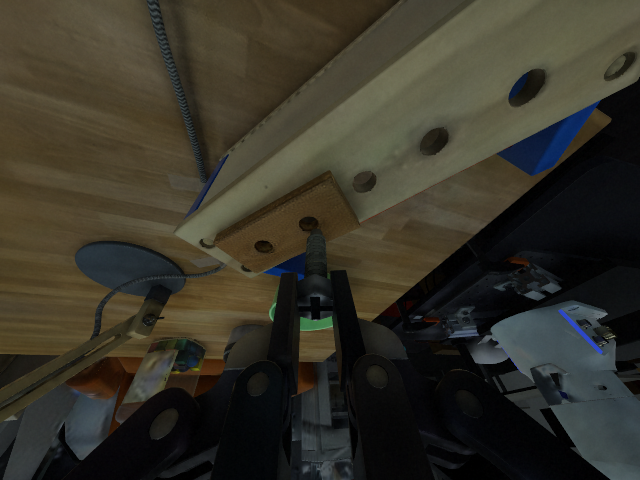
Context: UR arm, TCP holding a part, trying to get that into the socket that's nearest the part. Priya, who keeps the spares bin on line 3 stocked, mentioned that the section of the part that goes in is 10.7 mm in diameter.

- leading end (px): [316, 233]
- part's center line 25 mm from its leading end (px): [316, 262]
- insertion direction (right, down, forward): [-0.07, -0.71, 0.70]
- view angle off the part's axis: 37 deg
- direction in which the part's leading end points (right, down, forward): [-0.01, -0.63, 0.78]
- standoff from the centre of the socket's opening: 7.9 mm
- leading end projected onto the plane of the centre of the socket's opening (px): [315, 224]

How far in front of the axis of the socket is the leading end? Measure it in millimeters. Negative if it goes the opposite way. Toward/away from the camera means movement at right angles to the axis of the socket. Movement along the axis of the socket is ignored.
-0.3

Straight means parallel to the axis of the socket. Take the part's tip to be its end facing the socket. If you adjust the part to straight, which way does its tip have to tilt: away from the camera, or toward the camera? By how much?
Toward the camera, 7 degrees

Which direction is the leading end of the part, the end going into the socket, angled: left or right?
right

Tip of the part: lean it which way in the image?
Left
